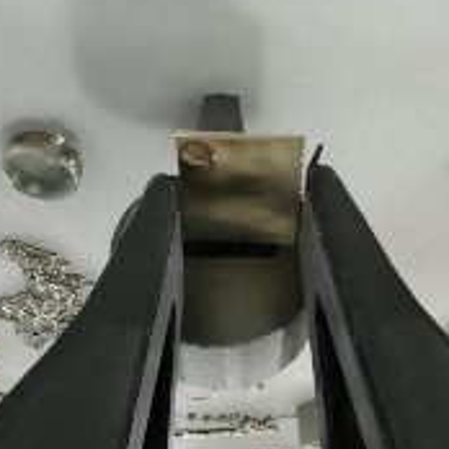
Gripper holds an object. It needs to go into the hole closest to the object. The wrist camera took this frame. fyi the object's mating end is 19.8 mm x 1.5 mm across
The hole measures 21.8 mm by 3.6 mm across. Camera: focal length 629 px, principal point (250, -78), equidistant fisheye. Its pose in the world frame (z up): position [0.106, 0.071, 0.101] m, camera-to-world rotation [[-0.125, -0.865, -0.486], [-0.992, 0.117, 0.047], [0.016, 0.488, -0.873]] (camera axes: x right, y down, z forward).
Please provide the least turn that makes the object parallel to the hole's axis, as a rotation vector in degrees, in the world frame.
[0, 1, -3]

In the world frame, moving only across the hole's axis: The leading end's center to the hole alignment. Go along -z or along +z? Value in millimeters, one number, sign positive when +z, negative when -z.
1.0
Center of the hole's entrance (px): (218, 249)
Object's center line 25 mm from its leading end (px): (232, 155)
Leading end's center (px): (240, 240)

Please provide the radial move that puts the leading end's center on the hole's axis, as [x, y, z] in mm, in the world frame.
[0.6, 4.0, 1.0]
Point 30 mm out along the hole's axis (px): (213, 143)

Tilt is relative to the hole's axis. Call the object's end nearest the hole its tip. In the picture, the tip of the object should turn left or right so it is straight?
left
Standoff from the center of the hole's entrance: 1.6 mm
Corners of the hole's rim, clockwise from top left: (157, 239), (279, 240), (280, 257), (156, 256)

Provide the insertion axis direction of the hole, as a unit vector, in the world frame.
[-0.99, 0.14, 0.00]
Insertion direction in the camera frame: [-0.01, 0.87, 0.49]
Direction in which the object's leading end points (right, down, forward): [0.04, 0.86, 0.50]

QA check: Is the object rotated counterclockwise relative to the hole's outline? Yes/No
No

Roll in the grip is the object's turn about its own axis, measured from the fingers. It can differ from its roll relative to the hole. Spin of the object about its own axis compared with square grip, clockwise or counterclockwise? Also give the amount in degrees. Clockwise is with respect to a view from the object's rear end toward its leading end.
Clockwise, 4.7°
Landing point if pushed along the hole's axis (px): (240, 244)
